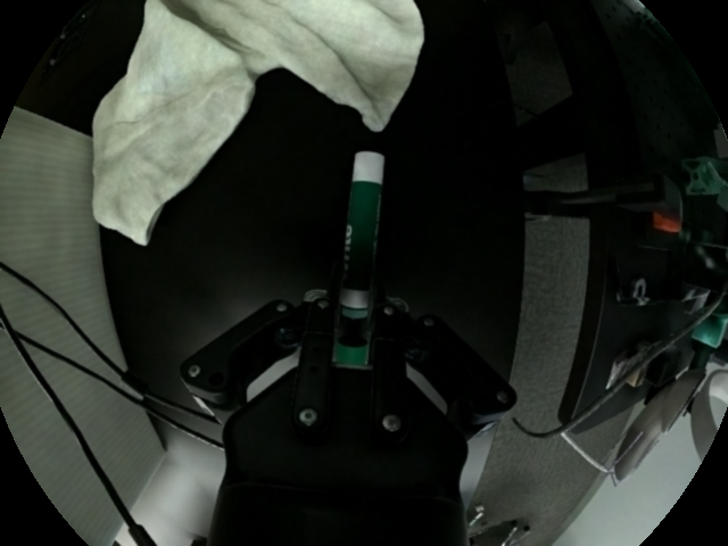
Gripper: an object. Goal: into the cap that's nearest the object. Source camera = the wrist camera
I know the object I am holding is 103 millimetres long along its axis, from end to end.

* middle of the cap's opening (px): (352, 341)
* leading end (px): (353, 319)
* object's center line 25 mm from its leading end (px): (357, 281)
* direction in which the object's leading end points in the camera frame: [-0.10, 0.98, 0.14]
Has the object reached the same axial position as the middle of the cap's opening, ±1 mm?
no
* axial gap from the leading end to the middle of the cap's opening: 15.4 mm
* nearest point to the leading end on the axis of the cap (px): (354, 319)
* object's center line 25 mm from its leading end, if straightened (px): (357, 280)
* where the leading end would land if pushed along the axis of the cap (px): (352, 341)
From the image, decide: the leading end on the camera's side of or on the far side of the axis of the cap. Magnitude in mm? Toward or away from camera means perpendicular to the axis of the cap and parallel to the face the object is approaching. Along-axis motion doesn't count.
0.9 mm to the camera's side
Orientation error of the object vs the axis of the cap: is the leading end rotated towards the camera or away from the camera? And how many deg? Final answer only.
0°
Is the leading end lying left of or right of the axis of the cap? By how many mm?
0.3 mm left
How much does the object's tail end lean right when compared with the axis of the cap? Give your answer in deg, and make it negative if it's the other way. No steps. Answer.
1
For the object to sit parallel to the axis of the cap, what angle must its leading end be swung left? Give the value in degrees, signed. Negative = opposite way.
-1
